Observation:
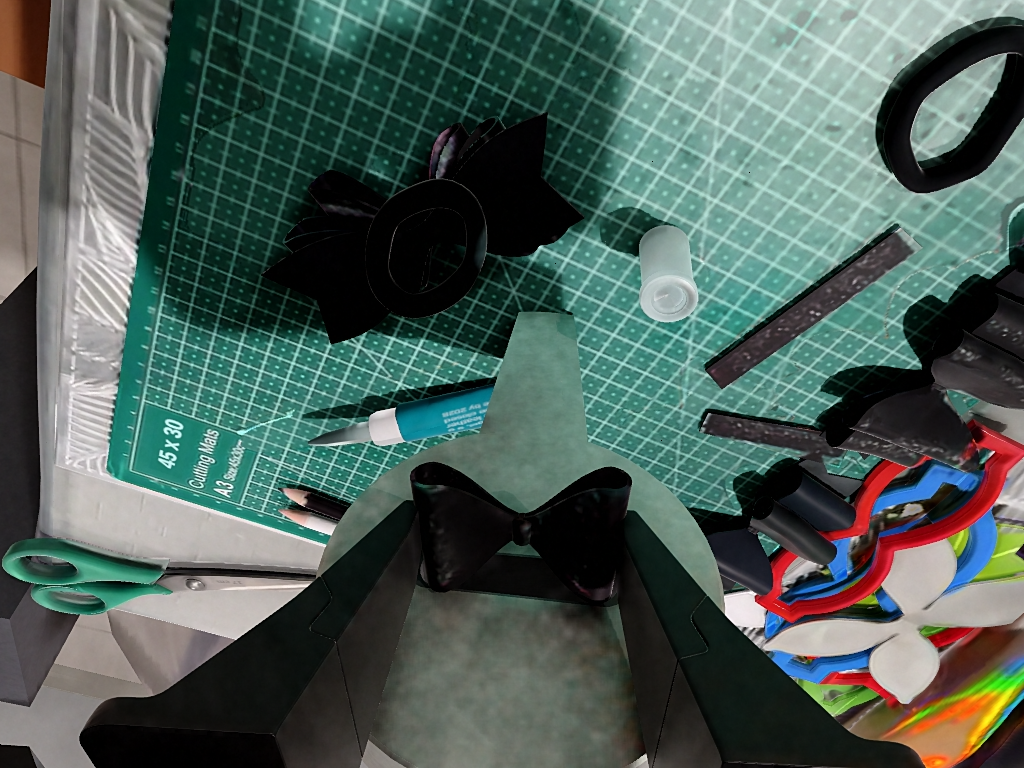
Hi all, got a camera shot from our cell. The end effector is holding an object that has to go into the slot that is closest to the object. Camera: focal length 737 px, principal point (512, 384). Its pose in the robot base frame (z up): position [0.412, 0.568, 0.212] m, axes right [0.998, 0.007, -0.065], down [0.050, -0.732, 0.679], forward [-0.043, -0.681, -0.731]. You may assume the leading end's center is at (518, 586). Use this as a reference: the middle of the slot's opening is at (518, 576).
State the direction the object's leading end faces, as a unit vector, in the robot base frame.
[0.01, -0.98, 0.21]
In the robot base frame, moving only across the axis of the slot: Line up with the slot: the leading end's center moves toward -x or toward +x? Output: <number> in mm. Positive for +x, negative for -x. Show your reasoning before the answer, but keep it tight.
Move to the right ≈ 0.1 mm, along [1.00, 0.00, -0.04]
Move further from the camera ≈ 3.8 mm, along [-0.04, 0.00, -1.00]
x: 0.1 × 1.0 + 3.8 × -0.04 = -0.1 mm
=> -0.1
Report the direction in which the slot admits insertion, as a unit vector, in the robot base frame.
[0.00, -1.00, 0.00]
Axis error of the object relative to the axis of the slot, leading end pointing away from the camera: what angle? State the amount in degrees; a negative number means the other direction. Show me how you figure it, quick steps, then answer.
If it were straight, the object would be seen about 32° from end-on
It's seen about 44° from end-on
Its rear end leans 44 - 32 = 12° further from the camera, so its leading end points nearer to the camera
=> -12
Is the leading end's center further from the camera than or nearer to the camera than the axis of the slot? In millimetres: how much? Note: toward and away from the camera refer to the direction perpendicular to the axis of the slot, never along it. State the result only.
nearer, 3.8 mm
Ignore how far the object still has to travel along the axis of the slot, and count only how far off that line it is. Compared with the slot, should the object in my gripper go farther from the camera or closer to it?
It should go farther from the camera.
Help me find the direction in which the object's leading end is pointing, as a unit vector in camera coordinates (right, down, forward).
[-0.01, 0.86, 0.51]
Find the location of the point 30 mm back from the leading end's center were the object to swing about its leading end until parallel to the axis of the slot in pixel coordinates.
(519, 510)
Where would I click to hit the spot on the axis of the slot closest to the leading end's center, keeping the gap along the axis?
(518, 573)
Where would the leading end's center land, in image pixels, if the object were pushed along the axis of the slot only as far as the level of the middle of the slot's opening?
(518, 589)
